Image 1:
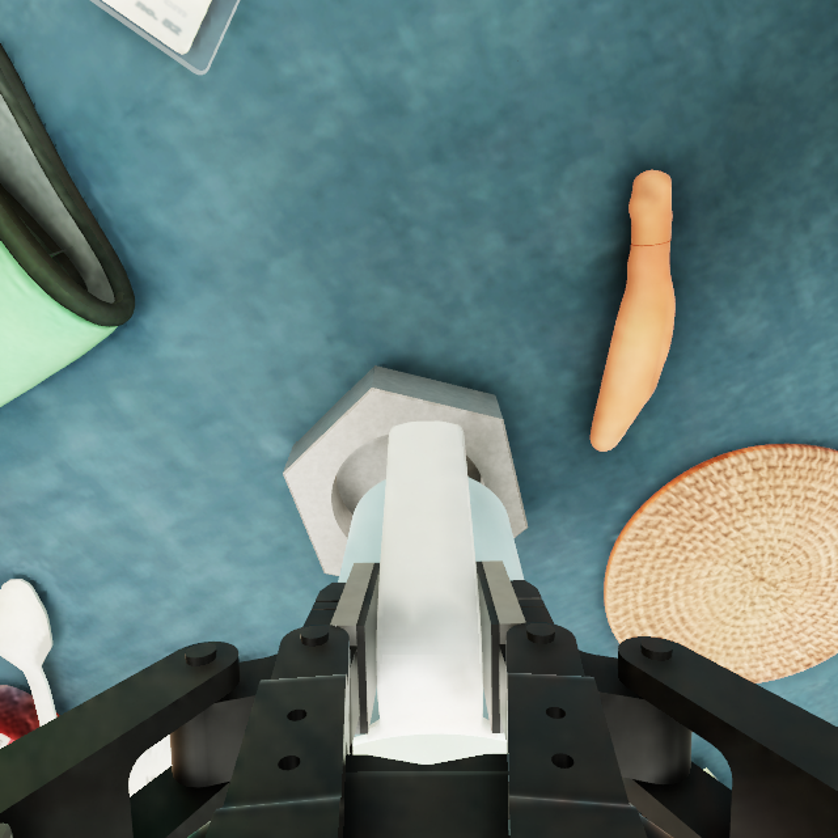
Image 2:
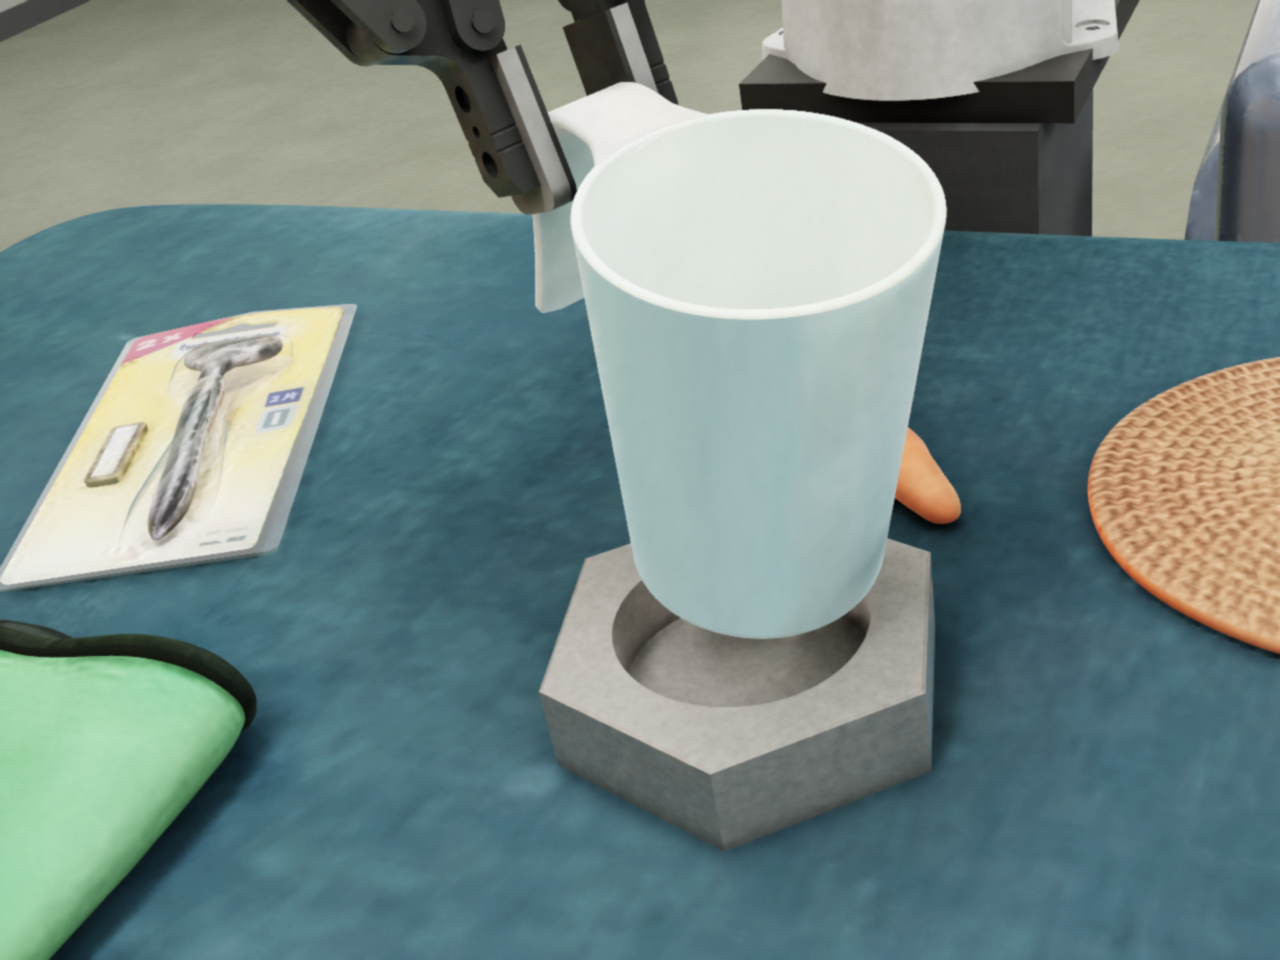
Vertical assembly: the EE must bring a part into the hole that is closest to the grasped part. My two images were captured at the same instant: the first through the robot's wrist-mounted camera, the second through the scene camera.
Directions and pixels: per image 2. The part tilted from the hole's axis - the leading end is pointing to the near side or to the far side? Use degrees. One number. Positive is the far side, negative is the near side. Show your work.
If it were straight, the part would be seen about 54° from end-on
It's seen about 44° from end-on
Its back end leans 54 - 44 = 10° to the near side, so its leading end points to the far side
Answer: 10
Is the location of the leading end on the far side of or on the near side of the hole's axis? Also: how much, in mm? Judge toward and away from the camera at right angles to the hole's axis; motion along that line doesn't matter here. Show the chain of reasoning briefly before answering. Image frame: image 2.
Image 2: leading end at (757, 547), hole at (740, 618)
Image 1: leading end at (429, 524), hole at (408, 501)
Let g be the gap along the axis, d the offset away from image 2's camera, and s the offset to the right in image 2
s ≈ 7.3 mm
In image 2 it looks 17.2 mm out along the axis: 0.78 g + 0.62 d - 0.01 s = 17.2
In image 1 it looks 9.5 mm out along the axis: 0.54 g - 0.71 d + 0.45 s = 9.5
Solving: g = 18.1 mm, d = 5.0 mm
Answer: far side, 5.0 mm
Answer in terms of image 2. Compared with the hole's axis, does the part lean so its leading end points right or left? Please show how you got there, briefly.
Leading end at (757, 547)
50 mm back along its center line: (757, 400)
If it were straight, that would be at (733, 380)
The difference has a component of 20.1 px right
At about 4.23 px/mm, that's 20.1 / 4.23 = 4.8 mm
Its back end leans asin(4.8 / 50) = 6° that way, so its leading end points left
Answer: left
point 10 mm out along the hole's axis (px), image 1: (408, 514)
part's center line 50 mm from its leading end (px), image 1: (431, 630)
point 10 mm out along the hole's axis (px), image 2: (735, 588)
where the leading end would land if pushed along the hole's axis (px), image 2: (765, 602)
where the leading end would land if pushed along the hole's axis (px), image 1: (428, 501)
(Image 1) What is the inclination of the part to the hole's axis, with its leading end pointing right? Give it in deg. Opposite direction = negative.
1
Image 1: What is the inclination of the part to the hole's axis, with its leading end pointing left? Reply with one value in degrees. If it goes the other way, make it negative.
-1
